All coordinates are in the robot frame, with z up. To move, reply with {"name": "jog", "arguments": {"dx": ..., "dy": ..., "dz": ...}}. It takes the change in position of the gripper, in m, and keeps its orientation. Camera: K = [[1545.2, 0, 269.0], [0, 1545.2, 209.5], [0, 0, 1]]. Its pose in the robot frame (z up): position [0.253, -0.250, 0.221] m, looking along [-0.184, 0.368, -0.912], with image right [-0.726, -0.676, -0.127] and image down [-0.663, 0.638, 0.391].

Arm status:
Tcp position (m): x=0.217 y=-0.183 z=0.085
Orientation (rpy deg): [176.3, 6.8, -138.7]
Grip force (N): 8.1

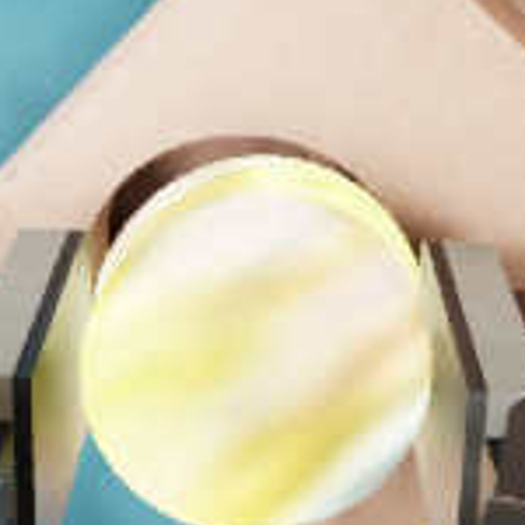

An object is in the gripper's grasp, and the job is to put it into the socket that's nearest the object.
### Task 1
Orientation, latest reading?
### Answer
[176.3, 6.8, -138.7]
